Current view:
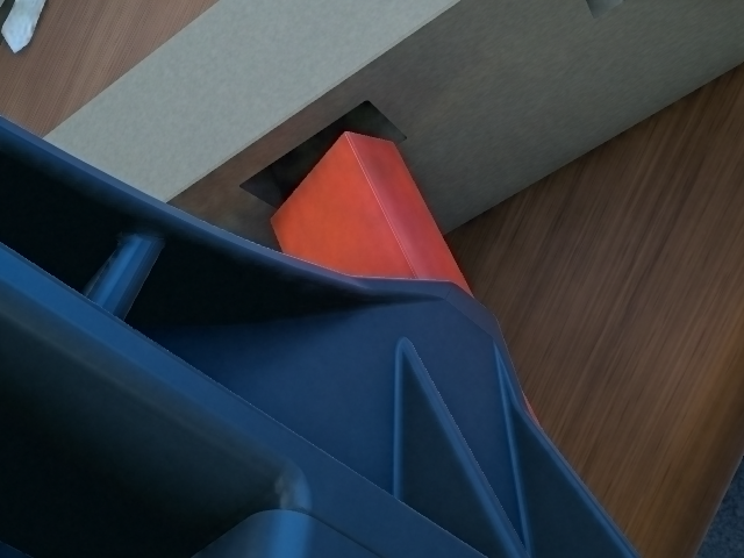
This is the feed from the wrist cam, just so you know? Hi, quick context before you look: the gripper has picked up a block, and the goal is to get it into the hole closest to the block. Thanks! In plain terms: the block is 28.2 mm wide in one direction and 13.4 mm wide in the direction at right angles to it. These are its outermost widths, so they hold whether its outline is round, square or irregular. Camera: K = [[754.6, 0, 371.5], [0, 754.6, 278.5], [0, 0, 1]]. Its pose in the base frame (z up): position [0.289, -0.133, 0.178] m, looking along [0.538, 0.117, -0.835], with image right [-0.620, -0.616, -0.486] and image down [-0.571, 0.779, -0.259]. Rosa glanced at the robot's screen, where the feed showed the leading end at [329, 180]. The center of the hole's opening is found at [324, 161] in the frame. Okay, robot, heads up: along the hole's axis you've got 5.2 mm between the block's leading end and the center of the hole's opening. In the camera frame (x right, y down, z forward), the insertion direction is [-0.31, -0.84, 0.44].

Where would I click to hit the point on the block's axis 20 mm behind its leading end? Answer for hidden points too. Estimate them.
[366, 259]

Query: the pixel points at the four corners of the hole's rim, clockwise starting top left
[237, 185], [367, 99], [408, 138], [287, 215]

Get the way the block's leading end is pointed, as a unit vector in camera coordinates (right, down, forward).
[-0.38, -0.83, 0.42]

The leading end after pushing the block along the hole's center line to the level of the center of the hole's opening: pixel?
[322, 161]

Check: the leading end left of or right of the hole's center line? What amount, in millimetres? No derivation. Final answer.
Left, 0.3 mm

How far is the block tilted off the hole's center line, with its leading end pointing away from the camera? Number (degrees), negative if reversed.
-1

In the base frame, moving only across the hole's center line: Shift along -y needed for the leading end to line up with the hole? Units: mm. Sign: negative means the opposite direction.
+0.1

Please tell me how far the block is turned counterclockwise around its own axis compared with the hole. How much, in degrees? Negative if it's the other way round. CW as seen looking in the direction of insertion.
+20

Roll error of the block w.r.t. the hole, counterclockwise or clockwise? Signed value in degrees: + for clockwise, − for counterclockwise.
-20

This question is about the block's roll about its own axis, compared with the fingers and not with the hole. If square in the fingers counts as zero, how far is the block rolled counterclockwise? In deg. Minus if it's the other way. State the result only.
+7

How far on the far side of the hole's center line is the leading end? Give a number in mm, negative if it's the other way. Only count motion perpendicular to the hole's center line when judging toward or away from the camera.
-0.3

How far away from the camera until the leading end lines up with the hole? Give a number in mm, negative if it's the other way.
+0.3

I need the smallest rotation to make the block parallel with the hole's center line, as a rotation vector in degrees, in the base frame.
[1, 2, -3]

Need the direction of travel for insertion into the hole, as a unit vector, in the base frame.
[0.91, -0.41, 0.00]

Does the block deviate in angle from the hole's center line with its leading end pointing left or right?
Left

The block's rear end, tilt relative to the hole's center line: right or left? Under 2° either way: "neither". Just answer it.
Right

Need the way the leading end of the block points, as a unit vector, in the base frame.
[0.93, -0.36, 0.05]
